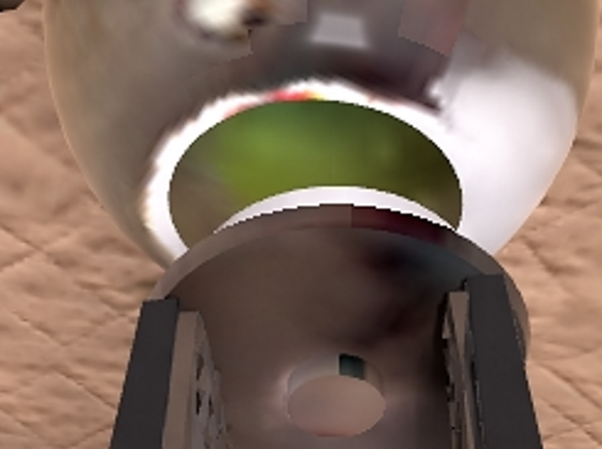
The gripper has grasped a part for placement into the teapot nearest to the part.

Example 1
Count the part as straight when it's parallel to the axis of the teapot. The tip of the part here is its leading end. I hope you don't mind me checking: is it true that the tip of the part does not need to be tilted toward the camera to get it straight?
No
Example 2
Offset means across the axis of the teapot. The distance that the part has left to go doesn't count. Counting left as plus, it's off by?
-2.8 mm
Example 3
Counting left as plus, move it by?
2.8 mm
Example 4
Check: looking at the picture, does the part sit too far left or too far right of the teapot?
Too far right
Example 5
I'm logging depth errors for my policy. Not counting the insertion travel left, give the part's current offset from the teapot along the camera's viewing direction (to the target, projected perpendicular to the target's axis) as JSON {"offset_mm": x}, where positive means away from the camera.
{"offset_mm": -3.4}
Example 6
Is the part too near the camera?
Yes
